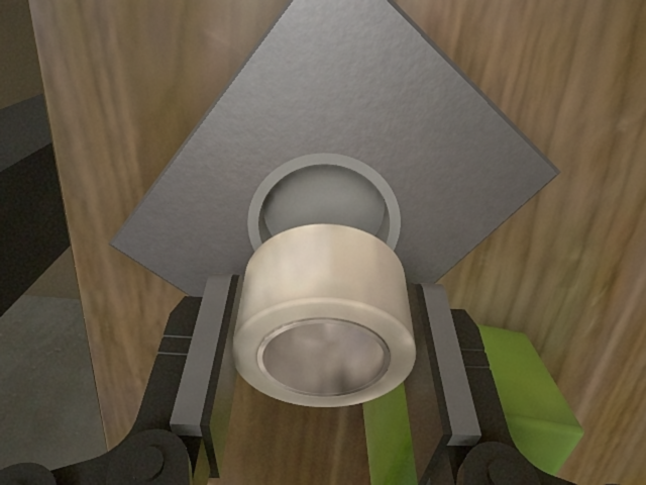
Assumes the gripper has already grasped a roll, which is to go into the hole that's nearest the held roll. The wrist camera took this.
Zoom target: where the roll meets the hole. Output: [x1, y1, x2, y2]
[160, 0, 530, 370]
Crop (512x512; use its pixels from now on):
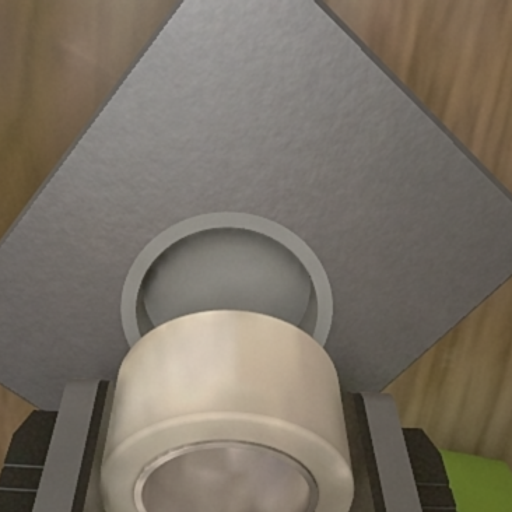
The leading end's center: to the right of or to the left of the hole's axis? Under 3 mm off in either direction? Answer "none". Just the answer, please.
none
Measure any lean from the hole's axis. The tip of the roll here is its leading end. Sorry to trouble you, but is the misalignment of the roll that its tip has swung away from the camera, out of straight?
No
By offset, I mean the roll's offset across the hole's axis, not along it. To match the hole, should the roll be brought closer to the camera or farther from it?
Farther
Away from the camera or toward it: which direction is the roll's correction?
Away from the camera.
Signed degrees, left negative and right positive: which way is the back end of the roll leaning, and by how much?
-2°
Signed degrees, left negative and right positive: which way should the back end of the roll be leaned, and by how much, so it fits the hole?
+2°
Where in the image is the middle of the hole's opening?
(226, 314)
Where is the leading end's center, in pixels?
(227, 391)
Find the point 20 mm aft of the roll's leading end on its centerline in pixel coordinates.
(226, 484)
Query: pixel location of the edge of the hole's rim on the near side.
(224, 227)
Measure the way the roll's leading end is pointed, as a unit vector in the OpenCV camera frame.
[0.01, -0.67, 0.74]
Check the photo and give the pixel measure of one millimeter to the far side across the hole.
4.0
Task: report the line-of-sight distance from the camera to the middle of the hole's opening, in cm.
15.1 cm
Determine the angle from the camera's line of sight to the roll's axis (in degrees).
47°
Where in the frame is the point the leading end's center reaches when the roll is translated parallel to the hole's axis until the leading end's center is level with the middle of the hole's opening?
(225, 312)
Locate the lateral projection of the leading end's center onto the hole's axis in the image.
(228, 394)
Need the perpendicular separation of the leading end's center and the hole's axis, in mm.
1 mm
